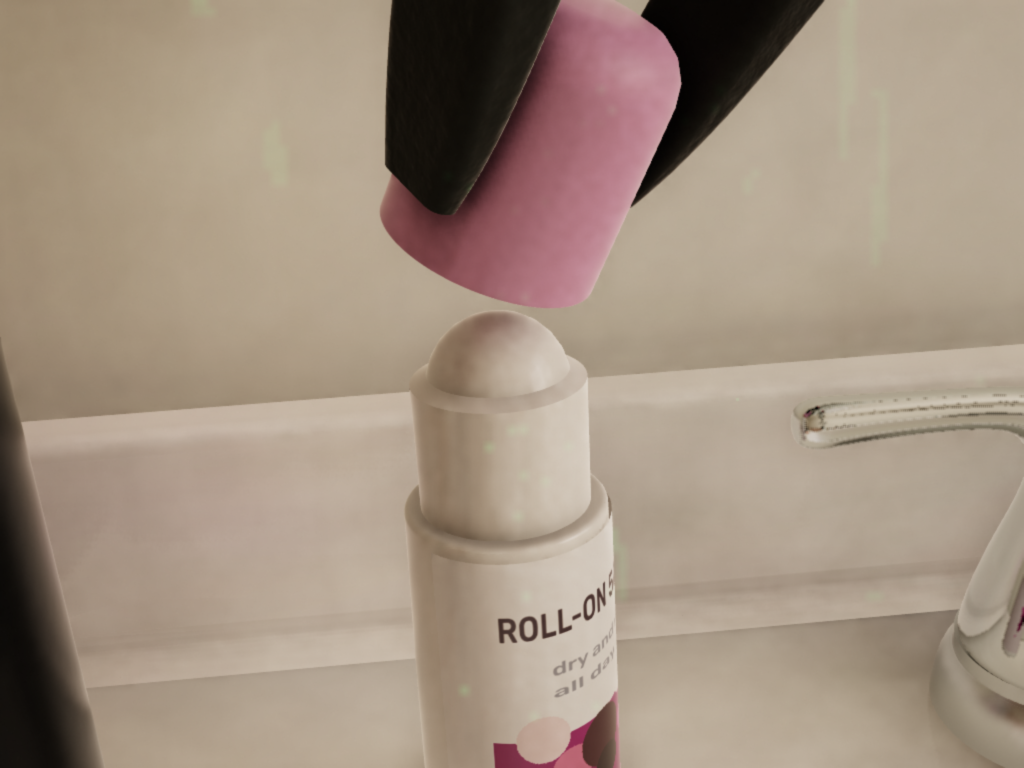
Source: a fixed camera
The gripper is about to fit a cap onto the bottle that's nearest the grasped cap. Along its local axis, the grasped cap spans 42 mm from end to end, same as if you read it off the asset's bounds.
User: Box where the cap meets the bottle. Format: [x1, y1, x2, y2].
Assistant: [310, 40, 670, 400]
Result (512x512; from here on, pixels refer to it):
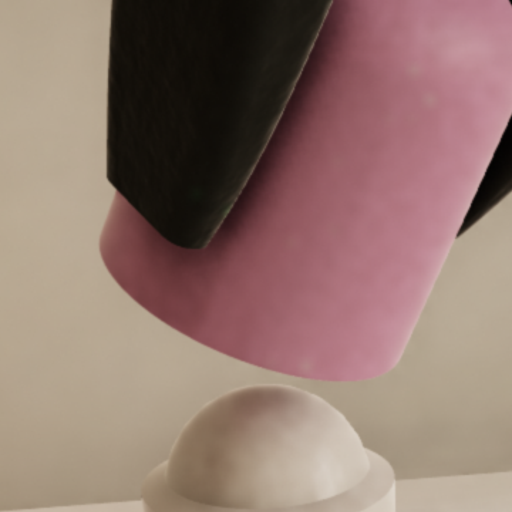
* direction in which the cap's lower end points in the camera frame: [-0.36, 0.80, 0.48]
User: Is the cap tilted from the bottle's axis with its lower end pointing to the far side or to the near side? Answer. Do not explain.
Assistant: far side
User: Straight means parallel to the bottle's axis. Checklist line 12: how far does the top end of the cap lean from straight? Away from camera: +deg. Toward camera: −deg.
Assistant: -10°
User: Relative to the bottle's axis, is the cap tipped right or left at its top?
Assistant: right
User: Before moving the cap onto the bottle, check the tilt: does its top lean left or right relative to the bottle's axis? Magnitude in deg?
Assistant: right, 24 degrees
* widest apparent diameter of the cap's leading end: 324 px
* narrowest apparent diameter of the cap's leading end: 124 px
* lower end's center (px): [252, 294]
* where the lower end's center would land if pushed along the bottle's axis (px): [258, 391]
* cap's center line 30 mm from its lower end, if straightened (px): [235, 21]
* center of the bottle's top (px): [262, 390]
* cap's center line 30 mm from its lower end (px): [352, 47]
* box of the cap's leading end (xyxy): [98, 214, 400, 383]
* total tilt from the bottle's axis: 26 degrees
